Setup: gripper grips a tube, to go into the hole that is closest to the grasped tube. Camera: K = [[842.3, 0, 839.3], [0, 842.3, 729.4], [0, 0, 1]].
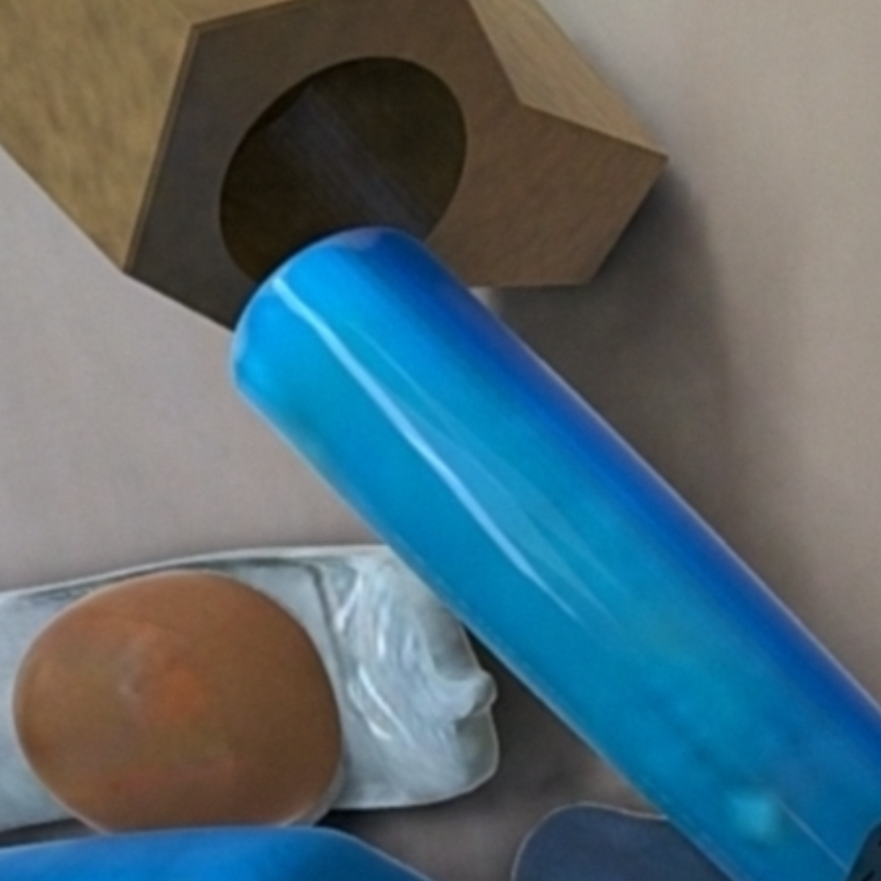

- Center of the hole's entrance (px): [353, 189]
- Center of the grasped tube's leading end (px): [335, 322]
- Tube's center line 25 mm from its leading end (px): [437, 424]
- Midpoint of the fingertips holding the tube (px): [875, 842]
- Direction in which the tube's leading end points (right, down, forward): [-0.69, -0.71, -0.14]
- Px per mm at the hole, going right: 5.6
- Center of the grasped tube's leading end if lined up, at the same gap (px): [401, 241]
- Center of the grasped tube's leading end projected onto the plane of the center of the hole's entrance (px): [289, 272]

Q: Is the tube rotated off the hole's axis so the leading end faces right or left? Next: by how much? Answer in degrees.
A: 2.4° left

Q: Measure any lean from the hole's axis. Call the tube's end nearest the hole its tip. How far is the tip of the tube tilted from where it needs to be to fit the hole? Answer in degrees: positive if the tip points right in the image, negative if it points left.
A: -2.4°

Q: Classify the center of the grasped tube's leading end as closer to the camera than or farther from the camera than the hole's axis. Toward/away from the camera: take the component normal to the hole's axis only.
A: Farther

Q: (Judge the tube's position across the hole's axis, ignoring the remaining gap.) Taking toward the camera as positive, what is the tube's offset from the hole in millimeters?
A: -5.8 mm
